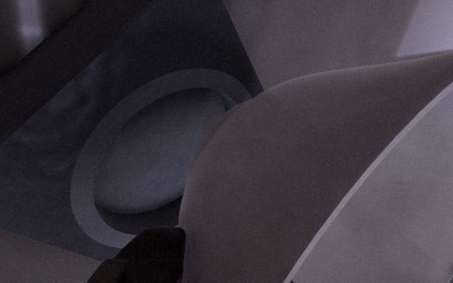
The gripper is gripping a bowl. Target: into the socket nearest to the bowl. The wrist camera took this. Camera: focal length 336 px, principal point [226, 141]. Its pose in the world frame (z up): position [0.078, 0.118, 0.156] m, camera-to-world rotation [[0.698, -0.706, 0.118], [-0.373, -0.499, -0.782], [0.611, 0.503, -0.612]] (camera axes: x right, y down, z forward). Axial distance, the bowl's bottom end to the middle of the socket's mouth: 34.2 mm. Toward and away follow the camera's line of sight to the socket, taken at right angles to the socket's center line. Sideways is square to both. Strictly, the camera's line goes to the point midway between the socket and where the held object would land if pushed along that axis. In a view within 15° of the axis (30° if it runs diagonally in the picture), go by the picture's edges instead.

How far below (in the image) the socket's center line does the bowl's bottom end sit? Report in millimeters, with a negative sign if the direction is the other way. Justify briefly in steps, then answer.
Leading end at [246, 163], socket at [179, 167]
Gap along the axis ≈ 34.2 mm
Pushed straight in, it lands at [198, 123]
Its miss has a component of 45.1 px toward the top of the picture
Scale that way ≈ 2.11 px/mm
Offset = 45.1 / 2.11 = 21.4 mm
=> -21.4
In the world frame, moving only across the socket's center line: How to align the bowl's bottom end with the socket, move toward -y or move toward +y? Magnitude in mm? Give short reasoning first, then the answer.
Move toward the bottom of the picture ≈ 21.4 mm, along [-1.00, -0.04, 0.00]
Move away from the viewer ≈ 11.4 mm, along [0.04, -1.00, 0.00]
y: 21.4 × -0.04 + 11.4 × -1.0 = -12.3 mm
=> -y, 12.3 mm
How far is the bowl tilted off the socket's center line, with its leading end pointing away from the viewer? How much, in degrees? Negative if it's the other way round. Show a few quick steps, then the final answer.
Leading end at [246, 163]
50 mm back along its center line: [350, 241]
If it were straight, that would be at [350, 250]
The difference has a component of 5.0 px toward the viewer
At about 0.82 px/mm, that's 5.0 / 0.82 = 6.1 mm
Its tail end leans asin(6.1 / 50) = 7° that way, so its leading end points away from the viewer
=> +7
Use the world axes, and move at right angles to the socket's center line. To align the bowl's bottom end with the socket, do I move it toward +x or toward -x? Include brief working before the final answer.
Move toward the bottom of the picture ≈ 21.4 mm, along [-1.00, -0.04, 0.00]
Move away from the viewer ≈ 11.4 mm, along [0.04, -1.00, 0.00]
x: 21.4 × -1.0 + 11.4 × 0.04 = -20.9 mm
=> -x
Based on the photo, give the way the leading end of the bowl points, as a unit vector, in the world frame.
[-0.02, -0.12, -0.99]
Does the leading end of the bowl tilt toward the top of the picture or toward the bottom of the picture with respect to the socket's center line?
Down
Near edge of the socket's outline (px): [124, 123]
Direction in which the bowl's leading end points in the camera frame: [-0.58, -0.42, 0.70]
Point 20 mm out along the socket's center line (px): [202, 191]
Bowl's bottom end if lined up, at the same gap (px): [221, 211]
